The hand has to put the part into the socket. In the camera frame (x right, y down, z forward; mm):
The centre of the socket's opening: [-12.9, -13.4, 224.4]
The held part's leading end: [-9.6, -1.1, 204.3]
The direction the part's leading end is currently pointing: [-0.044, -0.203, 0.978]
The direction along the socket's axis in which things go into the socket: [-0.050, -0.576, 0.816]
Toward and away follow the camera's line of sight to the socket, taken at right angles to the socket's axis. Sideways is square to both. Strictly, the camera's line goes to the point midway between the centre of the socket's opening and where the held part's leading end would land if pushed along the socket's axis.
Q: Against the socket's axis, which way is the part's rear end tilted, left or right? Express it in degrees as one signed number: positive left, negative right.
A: 1
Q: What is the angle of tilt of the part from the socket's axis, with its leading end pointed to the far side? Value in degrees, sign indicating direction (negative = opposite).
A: 23
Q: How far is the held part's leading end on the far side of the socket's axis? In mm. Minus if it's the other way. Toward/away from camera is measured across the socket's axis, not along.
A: -1.6
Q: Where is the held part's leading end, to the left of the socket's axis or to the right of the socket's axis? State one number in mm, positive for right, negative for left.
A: 2.1
